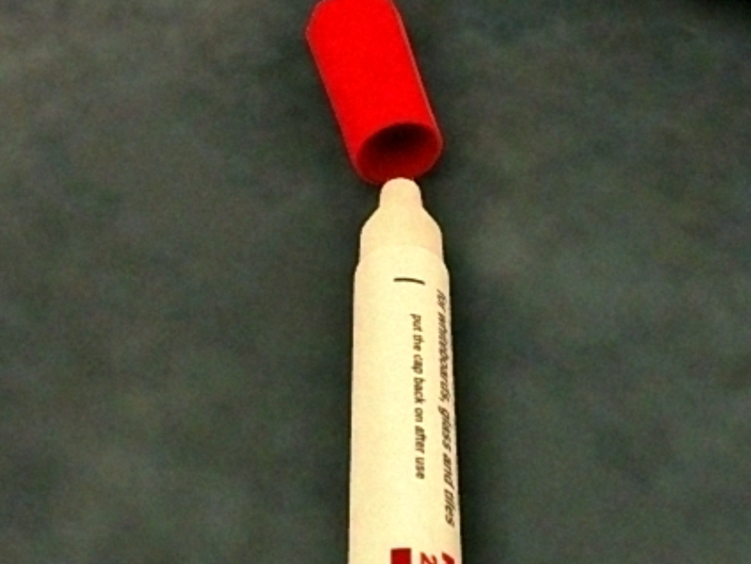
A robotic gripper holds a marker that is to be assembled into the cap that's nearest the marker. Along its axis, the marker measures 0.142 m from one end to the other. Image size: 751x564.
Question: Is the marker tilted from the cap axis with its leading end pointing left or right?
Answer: right
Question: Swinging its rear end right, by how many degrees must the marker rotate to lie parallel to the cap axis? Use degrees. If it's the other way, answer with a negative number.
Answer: 11.7
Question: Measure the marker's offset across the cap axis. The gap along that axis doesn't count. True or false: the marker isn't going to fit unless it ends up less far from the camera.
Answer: True
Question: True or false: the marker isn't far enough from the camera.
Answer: False
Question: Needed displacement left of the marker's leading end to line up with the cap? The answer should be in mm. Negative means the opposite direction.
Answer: -0.6
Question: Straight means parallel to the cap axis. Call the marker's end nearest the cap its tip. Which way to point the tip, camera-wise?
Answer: Toward the camera.
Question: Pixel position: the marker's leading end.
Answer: (400, 170)
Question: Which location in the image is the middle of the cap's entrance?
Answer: (398, 153)
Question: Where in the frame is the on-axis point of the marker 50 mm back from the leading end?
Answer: (403, 393)
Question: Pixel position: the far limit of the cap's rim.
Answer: (407, 179)
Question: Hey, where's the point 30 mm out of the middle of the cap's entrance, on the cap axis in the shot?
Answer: (447, 293)
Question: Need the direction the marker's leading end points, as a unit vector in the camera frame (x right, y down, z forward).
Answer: [-0.03, -0.78, 0.63]
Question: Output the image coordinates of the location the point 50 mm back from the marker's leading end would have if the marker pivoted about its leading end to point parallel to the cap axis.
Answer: (485, 414)
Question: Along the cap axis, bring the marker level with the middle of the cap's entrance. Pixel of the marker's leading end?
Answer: (397, 163)
